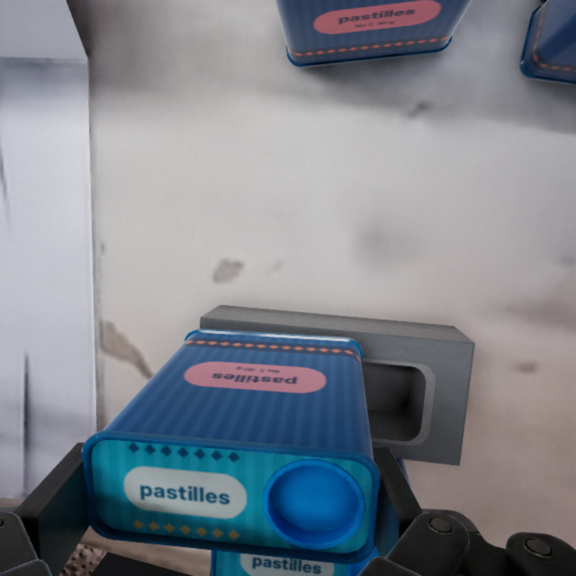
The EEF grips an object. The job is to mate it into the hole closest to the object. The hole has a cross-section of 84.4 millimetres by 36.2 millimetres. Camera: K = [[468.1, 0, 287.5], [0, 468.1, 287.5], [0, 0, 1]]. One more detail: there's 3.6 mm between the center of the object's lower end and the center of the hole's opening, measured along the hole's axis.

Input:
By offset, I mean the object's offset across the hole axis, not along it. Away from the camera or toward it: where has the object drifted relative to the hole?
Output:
Toward it
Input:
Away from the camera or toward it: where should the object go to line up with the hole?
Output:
Away from it
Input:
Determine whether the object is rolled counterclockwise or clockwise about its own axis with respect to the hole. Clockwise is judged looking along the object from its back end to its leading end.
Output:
counterclockwise
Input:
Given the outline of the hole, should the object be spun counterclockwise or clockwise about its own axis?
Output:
clockwise
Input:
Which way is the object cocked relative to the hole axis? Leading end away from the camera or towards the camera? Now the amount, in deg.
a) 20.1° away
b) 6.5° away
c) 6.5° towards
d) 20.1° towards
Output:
c
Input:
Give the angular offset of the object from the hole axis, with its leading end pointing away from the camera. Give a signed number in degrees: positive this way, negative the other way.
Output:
-6.5
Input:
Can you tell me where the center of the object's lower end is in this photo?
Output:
x=271, y=367
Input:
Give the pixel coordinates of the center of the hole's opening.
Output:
x=332, y=396
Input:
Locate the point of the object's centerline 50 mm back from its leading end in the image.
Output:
x=253, y=421
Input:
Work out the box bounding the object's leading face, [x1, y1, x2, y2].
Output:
[185, 328, 361, 405]
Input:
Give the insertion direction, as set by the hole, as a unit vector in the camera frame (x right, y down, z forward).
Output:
[0.10, -0.12, 0.99]
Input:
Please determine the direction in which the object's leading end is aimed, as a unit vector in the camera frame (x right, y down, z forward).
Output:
[0.10, -0.23, 0.97]
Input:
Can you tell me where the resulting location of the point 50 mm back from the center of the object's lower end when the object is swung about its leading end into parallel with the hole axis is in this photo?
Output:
x=253, y=406
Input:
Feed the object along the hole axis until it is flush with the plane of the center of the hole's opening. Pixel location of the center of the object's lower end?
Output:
x=272, y=365
